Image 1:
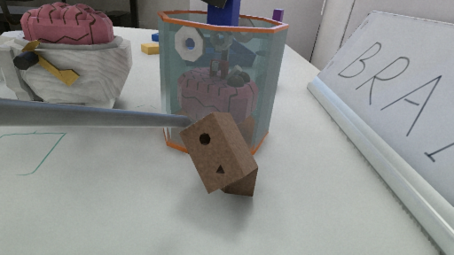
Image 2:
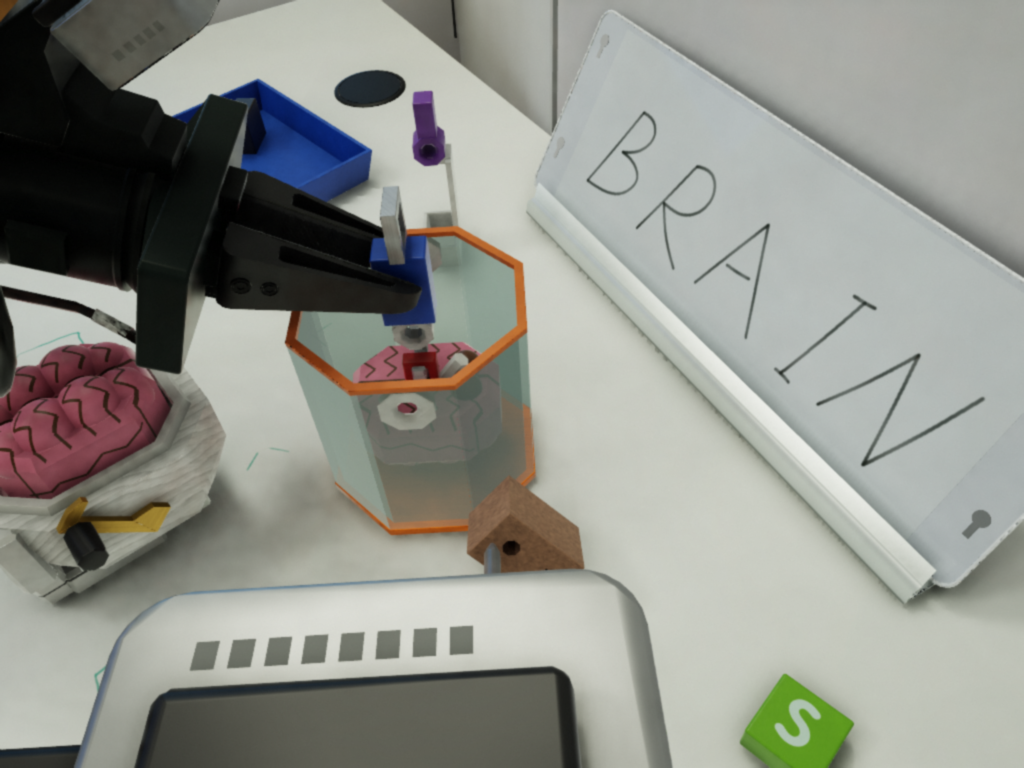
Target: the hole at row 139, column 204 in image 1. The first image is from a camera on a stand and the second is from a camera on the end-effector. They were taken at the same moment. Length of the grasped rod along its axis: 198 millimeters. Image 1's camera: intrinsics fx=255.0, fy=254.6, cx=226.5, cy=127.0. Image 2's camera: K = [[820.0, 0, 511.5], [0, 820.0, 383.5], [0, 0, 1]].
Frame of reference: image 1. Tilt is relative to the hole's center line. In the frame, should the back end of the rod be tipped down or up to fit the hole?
down

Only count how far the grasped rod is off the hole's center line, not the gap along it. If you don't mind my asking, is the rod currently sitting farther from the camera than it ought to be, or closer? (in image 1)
farther

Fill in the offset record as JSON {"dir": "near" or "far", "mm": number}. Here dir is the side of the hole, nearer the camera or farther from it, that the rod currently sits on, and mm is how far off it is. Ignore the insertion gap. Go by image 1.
{"dir": "far", "mm": 3.4}

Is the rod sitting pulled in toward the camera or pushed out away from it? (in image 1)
Pushed out away from the camera, 3.4 mm.

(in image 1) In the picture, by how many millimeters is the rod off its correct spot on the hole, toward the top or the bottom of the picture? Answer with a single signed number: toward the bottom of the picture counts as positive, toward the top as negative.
-10.4 mm

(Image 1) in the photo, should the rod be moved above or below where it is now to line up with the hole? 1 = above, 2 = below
2

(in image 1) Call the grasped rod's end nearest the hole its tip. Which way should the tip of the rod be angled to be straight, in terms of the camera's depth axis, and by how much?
Toward the camera, 2°

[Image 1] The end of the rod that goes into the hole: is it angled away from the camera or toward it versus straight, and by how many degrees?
Away from the camera, 2°
